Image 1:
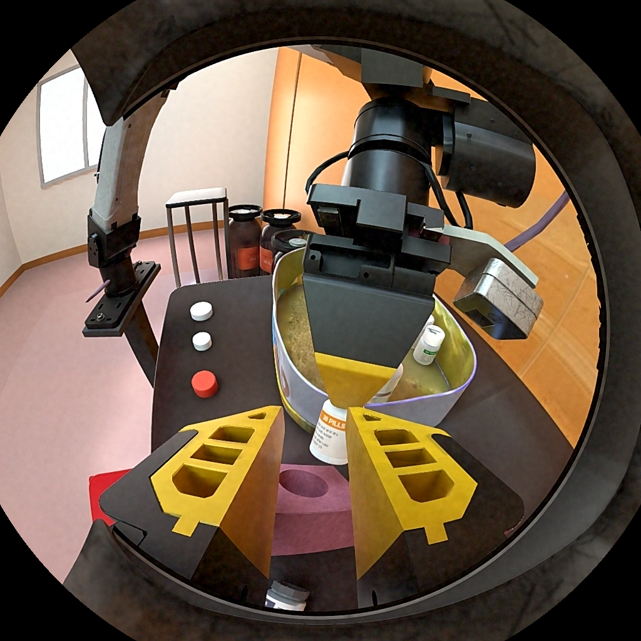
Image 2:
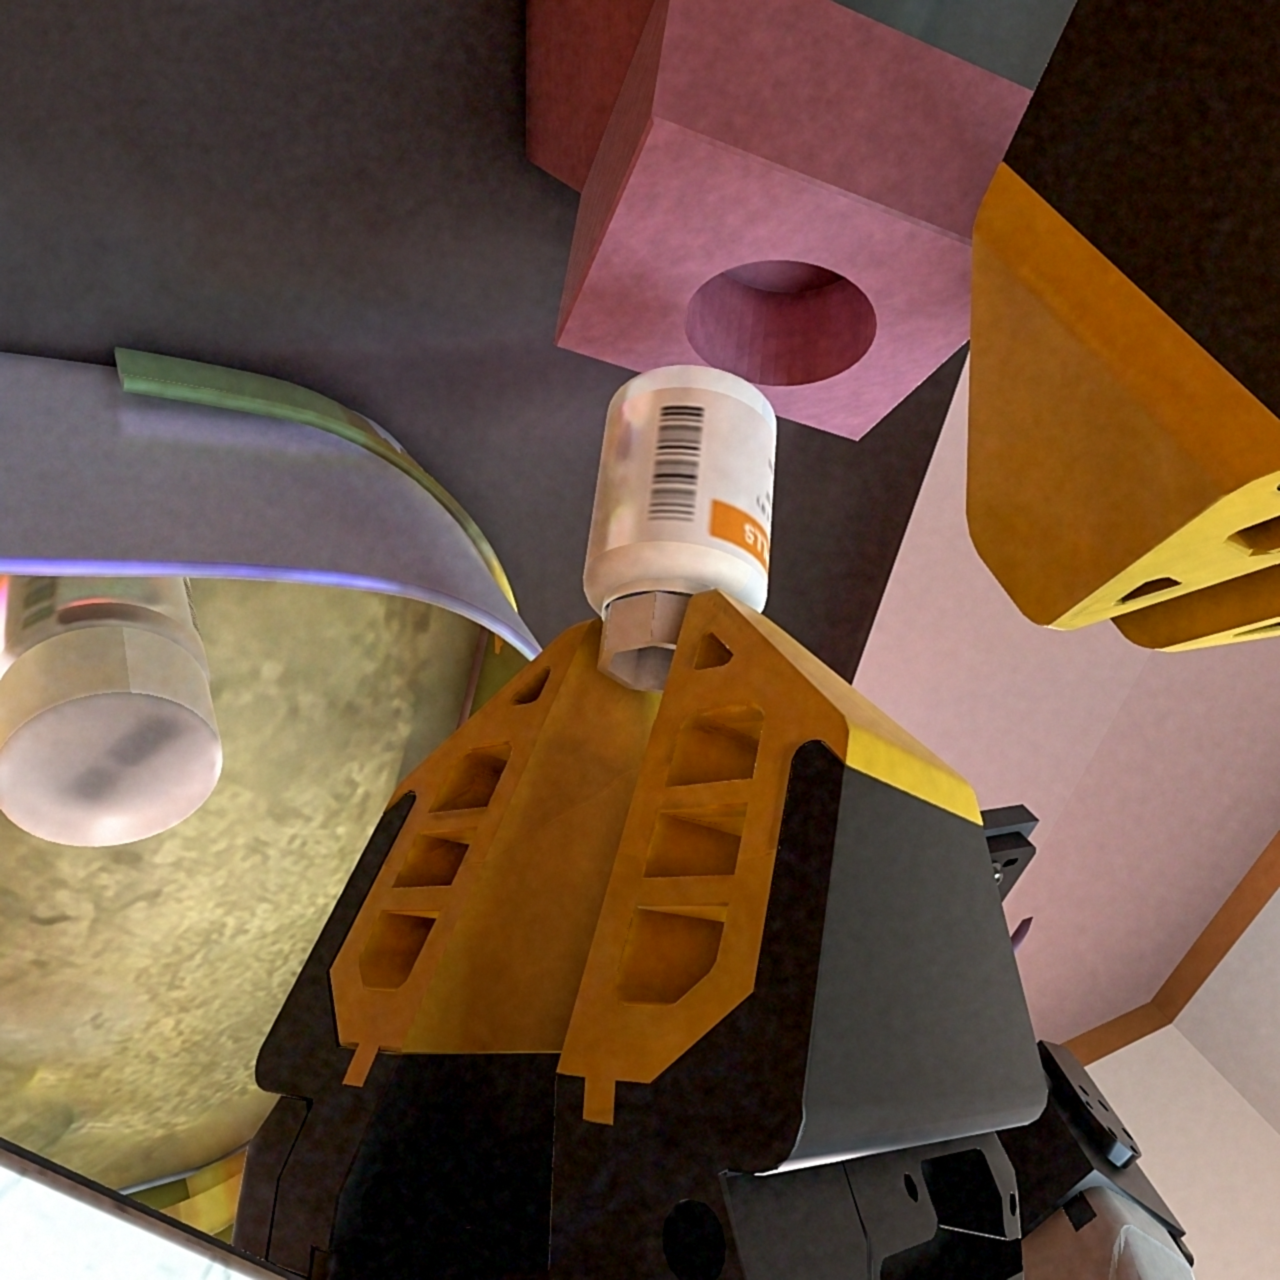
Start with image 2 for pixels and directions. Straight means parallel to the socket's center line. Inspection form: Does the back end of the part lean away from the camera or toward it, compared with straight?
The back end leans 4° toward the camera.
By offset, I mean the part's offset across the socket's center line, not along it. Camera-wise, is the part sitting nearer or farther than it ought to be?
nearer
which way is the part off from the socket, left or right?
left
